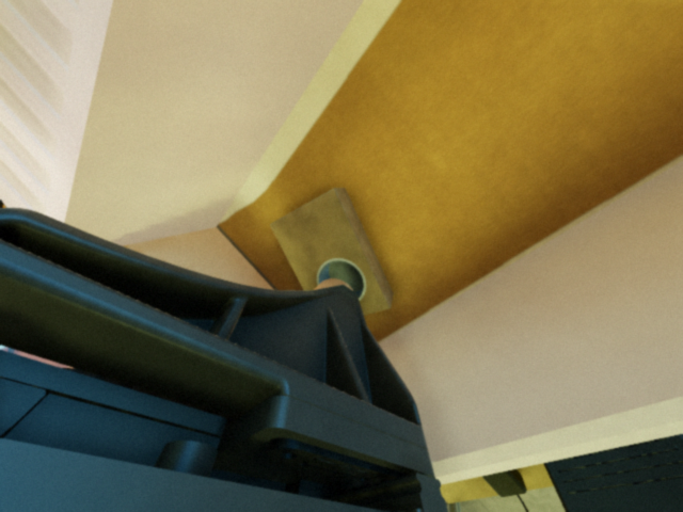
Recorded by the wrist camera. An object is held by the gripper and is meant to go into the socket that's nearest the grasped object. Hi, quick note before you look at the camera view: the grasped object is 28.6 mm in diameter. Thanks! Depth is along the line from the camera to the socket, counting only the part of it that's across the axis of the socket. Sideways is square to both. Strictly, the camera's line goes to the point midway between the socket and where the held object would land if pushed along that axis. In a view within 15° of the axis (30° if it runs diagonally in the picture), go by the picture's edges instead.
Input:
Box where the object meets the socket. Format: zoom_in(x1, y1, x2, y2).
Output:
zoom_in(270, 220, 410, 360)
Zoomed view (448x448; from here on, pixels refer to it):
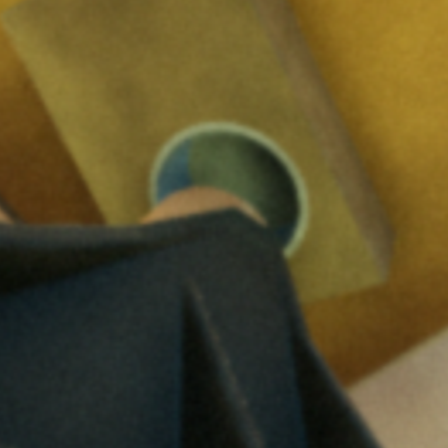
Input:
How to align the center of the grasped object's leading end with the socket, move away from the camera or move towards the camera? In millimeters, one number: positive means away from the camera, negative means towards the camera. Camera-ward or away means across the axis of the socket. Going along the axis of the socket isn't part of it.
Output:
-11.0
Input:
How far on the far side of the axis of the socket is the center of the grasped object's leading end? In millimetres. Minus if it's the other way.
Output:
11.0
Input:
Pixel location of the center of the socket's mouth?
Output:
(226, 201)
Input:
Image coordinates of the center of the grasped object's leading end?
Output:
(209, 251)
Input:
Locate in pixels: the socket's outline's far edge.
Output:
(188, 251)
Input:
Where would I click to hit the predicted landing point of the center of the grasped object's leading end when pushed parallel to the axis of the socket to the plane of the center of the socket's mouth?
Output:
(212, 248)
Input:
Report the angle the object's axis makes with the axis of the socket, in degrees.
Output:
1.0
